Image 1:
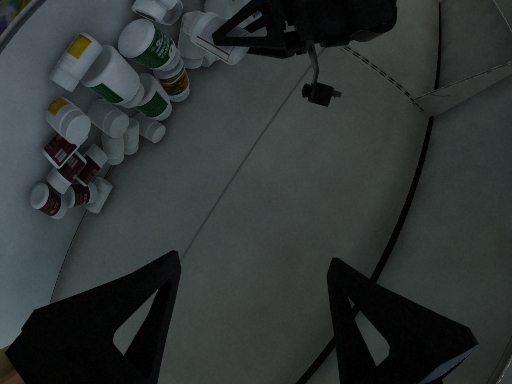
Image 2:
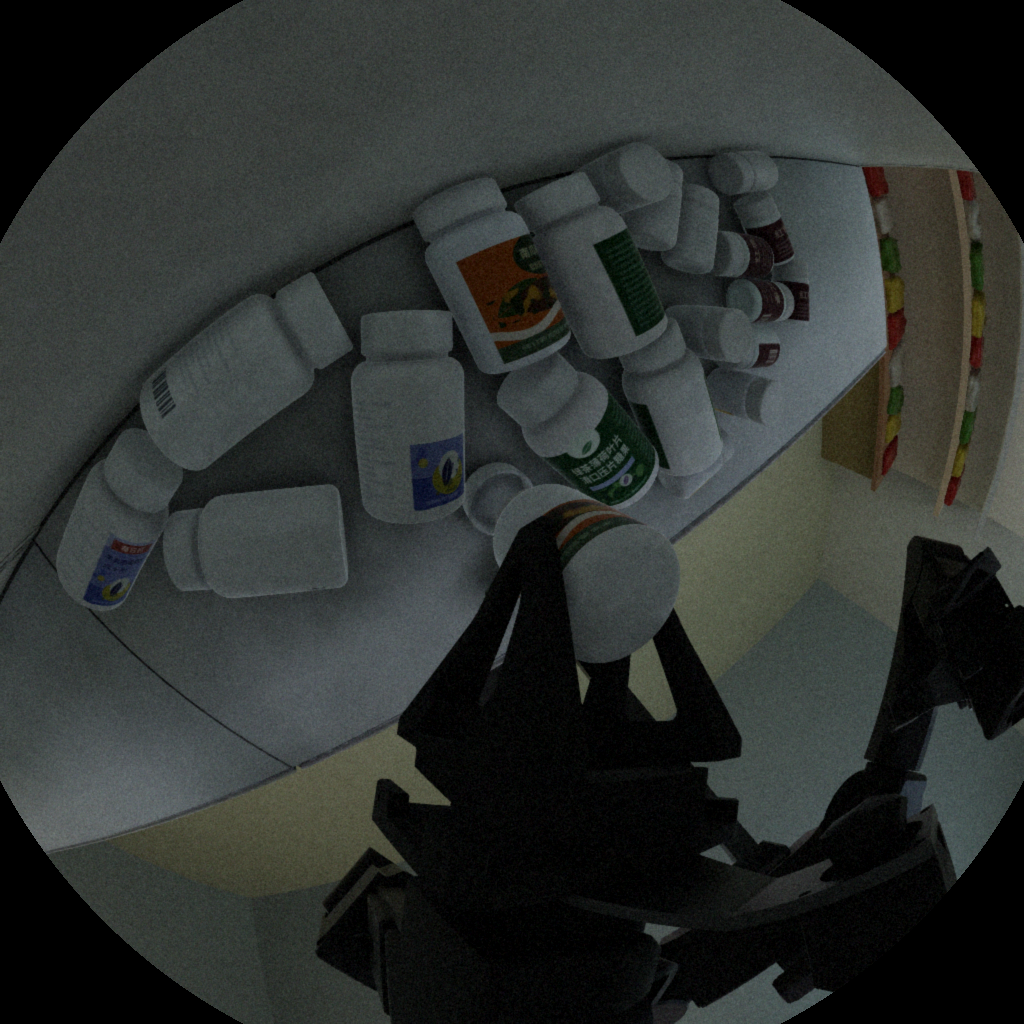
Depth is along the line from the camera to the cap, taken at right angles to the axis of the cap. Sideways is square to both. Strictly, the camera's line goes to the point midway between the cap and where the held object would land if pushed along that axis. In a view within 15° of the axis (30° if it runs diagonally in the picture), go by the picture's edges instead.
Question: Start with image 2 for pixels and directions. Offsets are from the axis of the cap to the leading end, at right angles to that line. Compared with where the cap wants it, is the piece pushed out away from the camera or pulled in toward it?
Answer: Pulled in
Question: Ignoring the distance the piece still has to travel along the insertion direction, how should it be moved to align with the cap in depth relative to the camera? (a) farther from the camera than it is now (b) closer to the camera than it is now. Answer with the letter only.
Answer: a
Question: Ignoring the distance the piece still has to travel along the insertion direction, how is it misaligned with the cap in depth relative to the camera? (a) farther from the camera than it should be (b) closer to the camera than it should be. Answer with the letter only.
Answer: b
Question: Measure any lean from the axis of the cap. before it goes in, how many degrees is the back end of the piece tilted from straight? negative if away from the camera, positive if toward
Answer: +8°
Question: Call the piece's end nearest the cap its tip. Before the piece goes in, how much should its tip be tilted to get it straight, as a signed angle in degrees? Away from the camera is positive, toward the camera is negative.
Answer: -8°
